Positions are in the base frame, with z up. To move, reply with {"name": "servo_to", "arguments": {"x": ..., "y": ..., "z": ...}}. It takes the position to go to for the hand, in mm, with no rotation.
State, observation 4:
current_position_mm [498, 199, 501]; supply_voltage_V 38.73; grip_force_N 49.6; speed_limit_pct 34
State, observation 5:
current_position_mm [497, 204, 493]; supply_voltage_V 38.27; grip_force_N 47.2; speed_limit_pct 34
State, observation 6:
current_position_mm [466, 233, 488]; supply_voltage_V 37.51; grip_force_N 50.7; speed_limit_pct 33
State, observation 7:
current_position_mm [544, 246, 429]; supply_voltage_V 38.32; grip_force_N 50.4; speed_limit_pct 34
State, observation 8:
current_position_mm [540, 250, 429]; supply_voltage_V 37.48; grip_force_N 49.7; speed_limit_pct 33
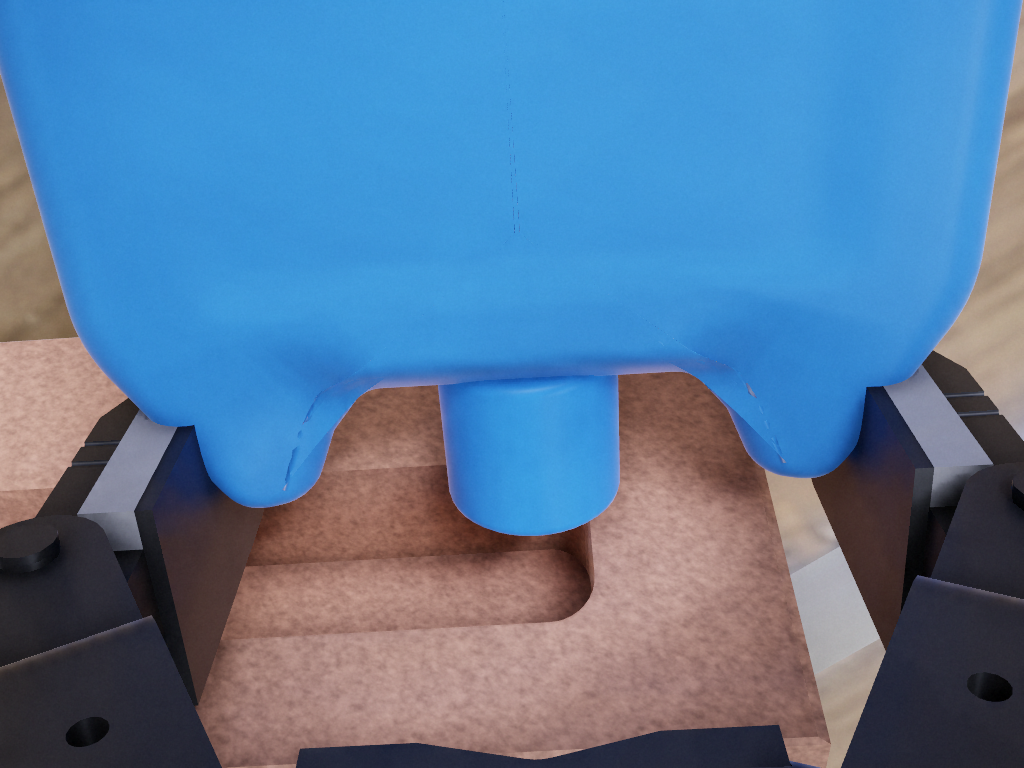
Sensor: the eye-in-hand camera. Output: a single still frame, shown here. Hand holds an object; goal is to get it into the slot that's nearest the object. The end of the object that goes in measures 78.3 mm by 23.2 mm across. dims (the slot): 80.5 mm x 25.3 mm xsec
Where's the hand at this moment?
[540, 250, 429]

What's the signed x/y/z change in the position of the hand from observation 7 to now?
[-4, 4, 0]
